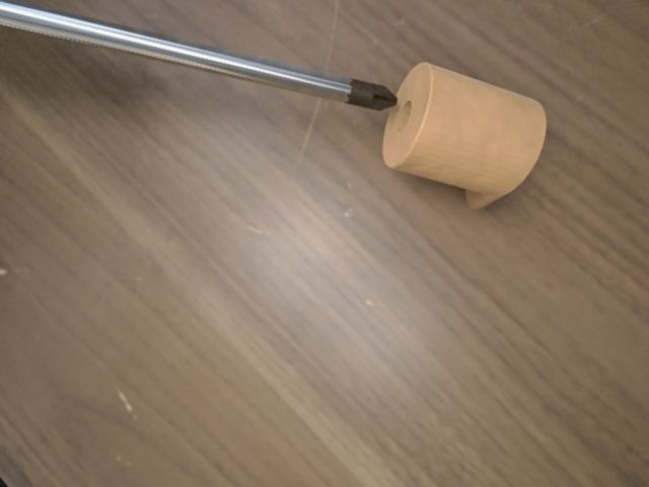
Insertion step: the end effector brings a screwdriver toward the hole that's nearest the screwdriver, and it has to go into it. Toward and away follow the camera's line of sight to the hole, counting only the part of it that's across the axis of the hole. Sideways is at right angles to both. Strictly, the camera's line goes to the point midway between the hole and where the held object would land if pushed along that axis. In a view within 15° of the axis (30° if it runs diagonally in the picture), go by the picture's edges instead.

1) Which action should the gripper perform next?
Swing the screwdriver's rear end 4 degrees up in the image and 5 degrees closer to the camera, pivoting on its leading end. Shift the screwdriver 2.9 mm down in the image and 5.6 mm closer to the camera. Then slide it straight in.
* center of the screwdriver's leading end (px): (396, 101)
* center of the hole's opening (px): (404, 116)
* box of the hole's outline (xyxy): [397, 100, 411, 131]
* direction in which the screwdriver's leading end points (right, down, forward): [0.98, 0.18, 0.11]
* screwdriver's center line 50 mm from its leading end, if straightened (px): (211, 43)
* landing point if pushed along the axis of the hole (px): (401, 103)
